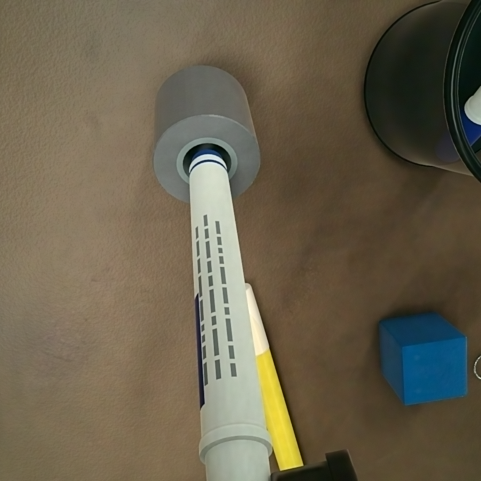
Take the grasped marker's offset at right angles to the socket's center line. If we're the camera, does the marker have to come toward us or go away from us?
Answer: away from us

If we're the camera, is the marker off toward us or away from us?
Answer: toward us
